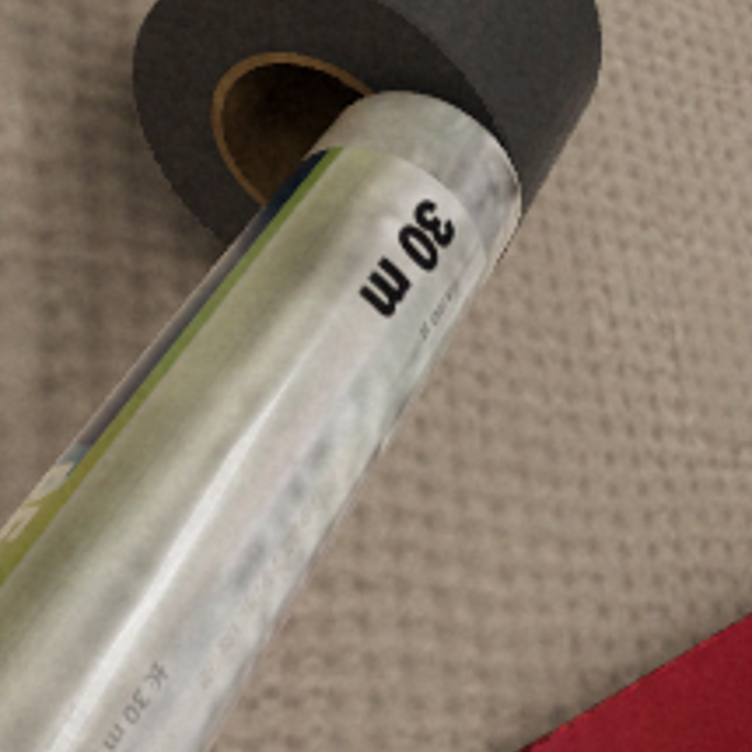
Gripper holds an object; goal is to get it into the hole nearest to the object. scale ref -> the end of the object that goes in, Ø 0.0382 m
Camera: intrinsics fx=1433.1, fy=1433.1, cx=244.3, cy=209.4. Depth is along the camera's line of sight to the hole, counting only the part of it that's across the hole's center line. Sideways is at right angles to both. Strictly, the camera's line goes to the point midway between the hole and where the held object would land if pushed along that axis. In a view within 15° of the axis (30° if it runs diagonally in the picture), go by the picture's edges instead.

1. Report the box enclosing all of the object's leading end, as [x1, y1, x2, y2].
[333, 87, 523, 255]
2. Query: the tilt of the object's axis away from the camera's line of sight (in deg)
45 deg
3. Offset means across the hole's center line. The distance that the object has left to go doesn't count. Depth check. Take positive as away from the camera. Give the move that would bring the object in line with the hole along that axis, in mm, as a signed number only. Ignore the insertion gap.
+13.7
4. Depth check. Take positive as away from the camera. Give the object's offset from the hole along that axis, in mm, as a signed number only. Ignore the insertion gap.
-13.7
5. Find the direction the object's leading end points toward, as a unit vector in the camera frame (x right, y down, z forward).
[0.49, -0.60, 0.64]
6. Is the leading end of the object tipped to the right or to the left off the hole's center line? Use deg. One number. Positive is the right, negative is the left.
1
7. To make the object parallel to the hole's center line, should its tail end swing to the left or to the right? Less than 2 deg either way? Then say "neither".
neither
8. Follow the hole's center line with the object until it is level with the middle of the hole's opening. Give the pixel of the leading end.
(429, 169)
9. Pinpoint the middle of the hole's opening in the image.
(312, 150)
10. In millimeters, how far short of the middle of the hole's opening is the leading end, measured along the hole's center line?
1.6 mm
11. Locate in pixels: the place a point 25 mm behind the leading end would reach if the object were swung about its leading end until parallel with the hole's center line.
(366, 263)
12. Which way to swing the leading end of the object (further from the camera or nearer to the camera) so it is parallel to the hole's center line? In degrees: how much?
0 deg
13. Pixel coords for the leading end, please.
(425, 174)
